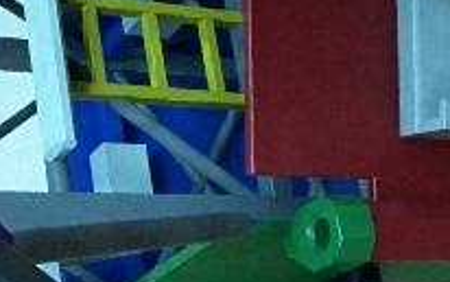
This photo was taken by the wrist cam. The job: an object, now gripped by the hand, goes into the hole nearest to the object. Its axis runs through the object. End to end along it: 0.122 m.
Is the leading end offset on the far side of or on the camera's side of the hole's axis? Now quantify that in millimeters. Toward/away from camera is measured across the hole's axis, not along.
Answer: Camera's side, 3.3 mm
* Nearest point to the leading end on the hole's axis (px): (244, 233)
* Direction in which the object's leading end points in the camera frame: [0.52, -0.06, 0.85]
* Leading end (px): (252, 222)
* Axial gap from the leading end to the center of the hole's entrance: 19.8 mm
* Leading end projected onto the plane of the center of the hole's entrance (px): (326, 223)
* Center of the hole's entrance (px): (318, 233)
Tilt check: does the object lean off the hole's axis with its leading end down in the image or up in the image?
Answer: Up
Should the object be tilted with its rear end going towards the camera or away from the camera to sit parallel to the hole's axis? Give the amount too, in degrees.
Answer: Away, 27.2°
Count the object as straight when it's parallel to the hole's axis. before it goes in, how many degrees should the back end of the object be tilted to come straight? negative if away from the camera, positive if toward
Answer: -27.2°
